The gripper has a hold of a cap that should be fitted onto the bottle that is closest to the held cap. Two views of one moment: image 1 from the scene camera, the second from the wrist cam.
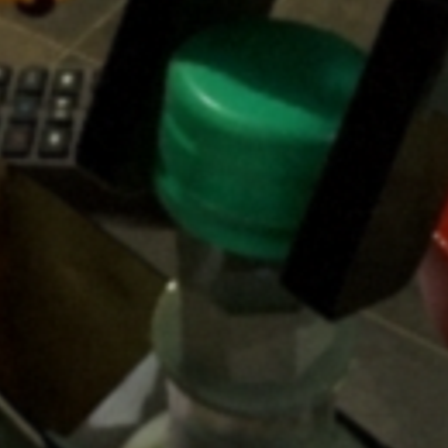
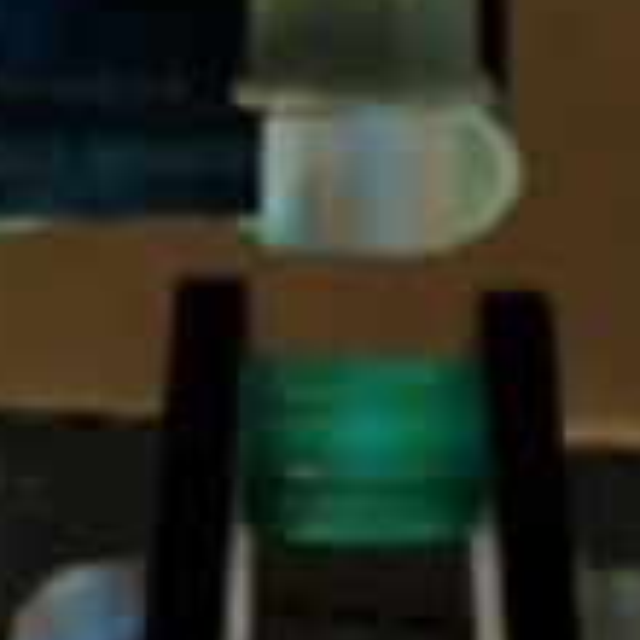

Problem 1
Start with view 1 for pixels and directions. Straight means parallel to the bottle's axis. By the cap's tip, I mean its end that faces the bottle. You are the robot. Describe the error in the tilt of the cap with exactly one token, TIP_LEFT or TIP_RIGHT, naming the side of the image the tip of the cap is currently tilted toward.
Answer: TIP_LEFT
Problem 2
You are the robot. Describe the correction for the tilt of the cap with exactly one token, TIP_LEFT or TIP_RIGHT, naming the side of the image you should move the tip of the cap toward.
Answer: TIP_RIGHT
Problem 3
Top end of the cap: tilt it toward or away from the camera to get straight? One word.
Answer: toward
